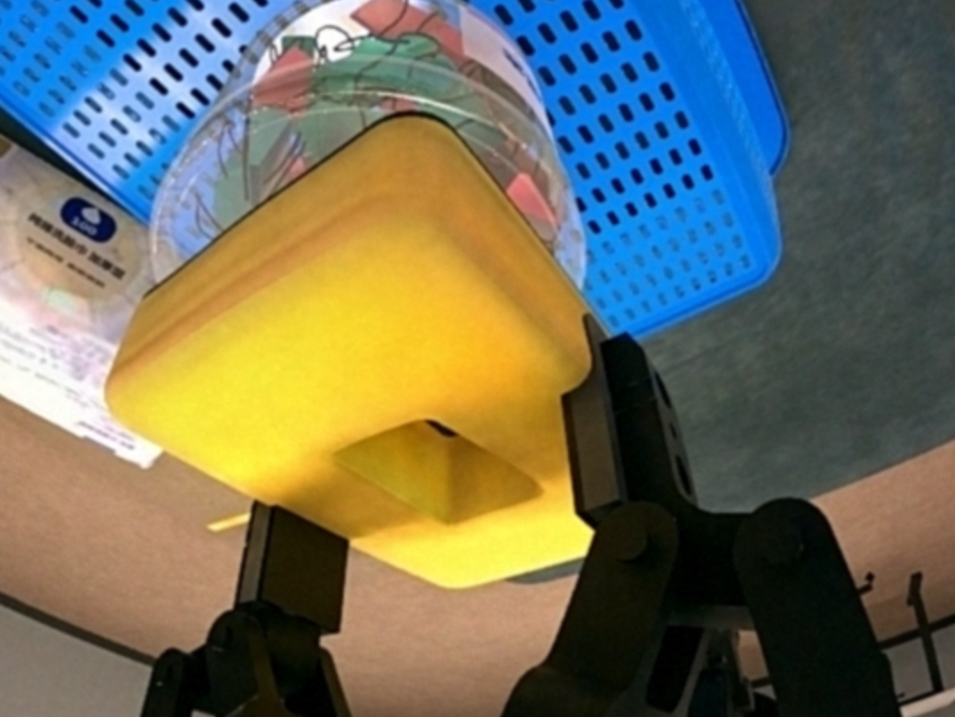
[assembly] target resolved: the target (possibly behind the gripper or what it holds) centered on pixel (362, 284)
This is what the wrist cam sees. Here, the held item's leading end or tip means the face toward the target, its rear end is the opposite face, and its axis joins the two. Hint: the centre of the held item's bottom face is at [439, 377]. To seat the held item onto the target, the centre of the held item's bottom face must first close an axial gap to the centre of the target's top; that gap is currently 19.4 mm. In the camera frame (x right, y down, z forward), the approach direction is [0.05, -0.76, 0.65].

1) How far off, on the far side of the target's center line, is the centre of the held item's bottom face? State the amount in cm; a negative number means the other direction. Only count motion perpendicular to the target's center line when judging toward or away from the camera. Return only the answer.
0.67

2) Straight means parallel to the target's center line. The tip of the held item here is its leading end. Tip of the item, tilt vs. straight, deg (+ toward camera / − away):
2°

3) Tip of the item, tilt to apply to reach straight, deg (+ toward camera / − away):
-2°

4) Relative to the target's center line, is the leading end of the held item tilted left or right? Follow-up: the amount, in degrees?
Left, 2 degrees

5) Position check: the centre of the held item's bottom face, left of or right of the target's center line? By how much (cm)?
Right, 1.77 cm

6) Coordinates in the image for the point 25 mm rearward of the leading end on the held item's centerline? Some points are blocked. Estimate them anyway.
[443, 483]

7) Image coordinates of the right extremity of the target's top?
[581, 300]

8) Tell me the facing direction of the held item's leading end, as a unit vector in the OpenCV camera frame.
[0.01, -0.78, 0.62]

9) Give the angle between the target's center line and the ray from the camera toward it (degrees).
43 degrees

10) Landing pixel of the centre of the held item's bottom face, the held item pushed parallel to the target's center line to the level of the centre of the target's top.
[440, 311]

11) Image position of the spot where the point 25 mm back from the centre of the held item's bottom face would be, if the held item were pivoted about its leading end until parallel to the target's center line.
[438, 480]

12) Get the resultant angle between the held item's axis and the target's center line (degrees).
3 degrees
